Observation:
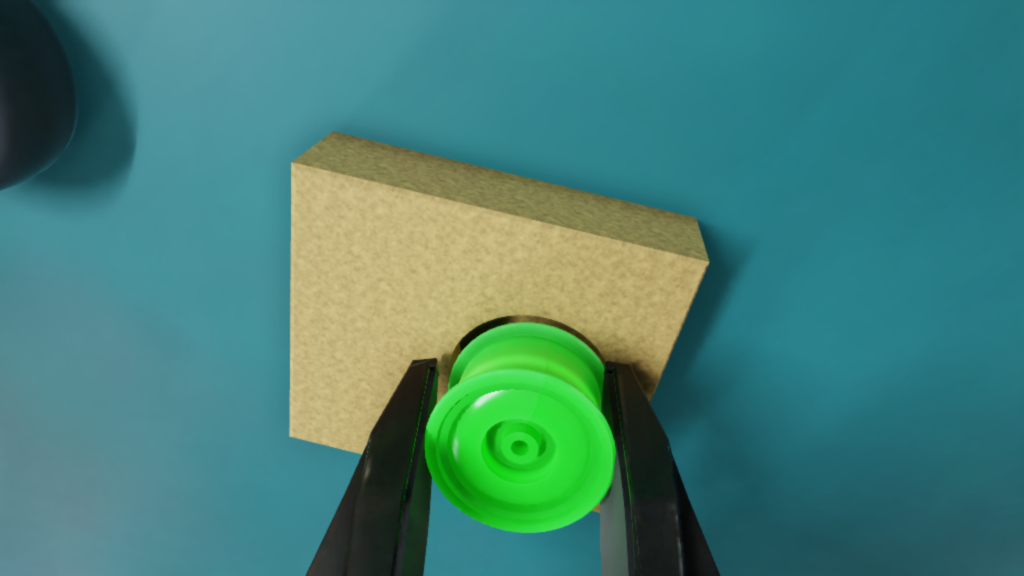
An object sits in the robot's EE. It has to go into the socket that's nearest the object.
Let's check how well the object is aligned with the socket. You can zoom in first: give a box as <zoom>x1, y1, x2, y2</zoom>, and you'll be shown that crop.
<zoom>340, 230, 650, 540</zoom>
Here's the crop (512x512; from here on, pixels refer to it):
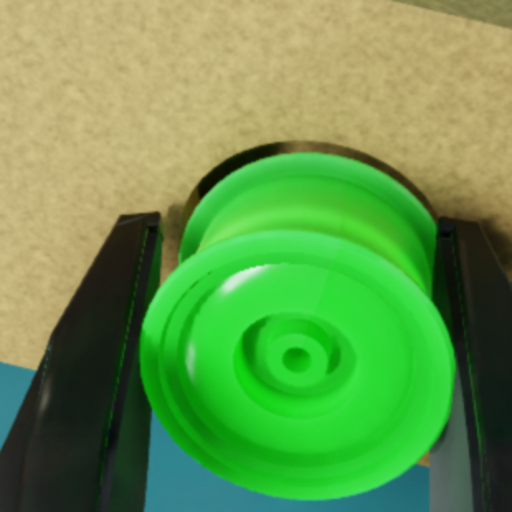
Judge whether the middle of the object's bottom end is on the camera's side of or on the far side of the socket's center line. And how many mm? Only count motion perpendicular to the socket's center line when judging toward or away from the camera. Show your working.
Leading end at (313, 275), socket at (310, 254)
Gap along the axis ≈ 3.6 mm
Pushed straight in, it lands at (316, 257)
Its miss has a component of 1.4 px away from the camera
Scale that way ≈ 6.09 px/mm
Offset = 1.4 / 6.09 = 0.2 mm
=> 0.2 mm to the far side
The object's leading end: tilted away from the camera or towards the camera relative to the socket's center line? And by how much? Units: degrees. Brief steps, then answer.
If it were straight, the object would be seen about 41° from end-on
It's seen about 31° from end-on
Its tail end leans 41 - 31 = 10° towards the camera, so its leading end points away from the camera
=> 10 degrees away
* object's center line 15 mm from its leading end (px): (299, 344)
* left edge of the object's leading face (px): (180, 250)
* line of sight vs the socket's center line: 40 degrees
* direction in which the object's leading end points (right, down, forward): [0.13, -0.35, 0.93]
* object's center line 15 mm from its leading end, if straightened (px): (298, 362)
